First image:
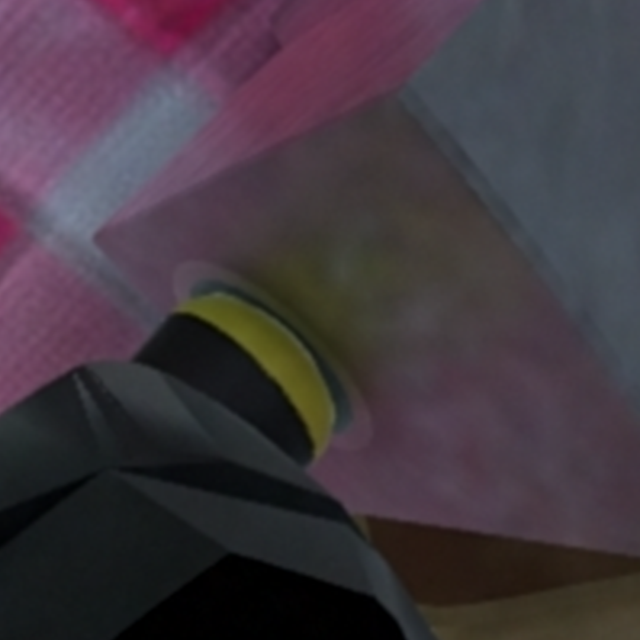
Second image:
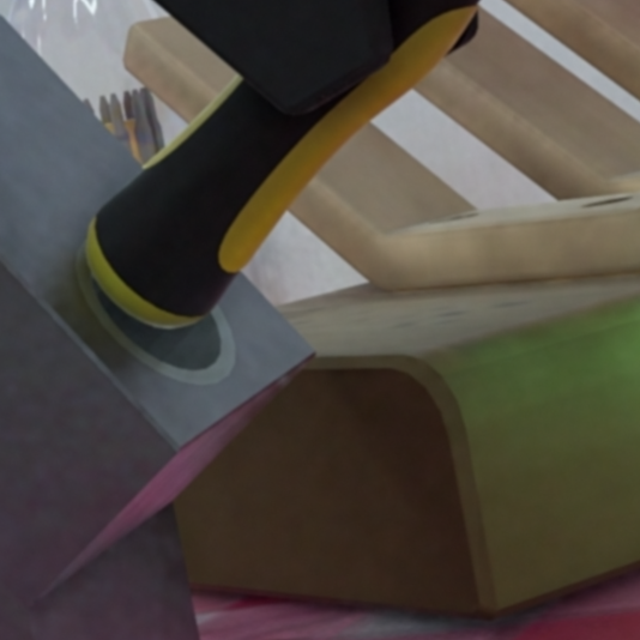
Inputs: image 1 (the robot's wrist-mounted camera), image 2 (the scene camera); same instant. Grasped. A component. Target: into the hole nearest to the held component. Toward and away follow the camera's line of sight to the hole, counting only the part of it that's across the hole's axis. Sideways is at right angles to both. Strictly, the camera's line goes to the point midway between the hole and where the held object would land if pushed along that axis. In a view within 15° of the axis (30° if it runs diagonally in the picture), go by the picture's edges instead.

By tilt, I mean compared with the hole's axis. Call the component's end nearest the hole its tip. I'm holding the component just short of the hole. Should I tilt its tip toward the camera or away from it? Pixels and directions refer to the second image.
Toward the camera.
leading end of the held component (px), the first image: (279, 351)
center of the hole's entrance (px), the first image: (270, 357)
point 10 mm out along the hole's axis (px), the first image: (199, 434)
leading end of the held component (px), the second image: (133, 284)
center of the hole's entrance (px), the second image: (156, 307)
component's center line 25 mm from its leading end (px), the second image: (252, 151)
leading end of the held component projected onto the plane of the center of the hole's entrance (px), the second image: (131, 286)
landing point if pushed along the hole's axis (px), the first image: (282, 348)
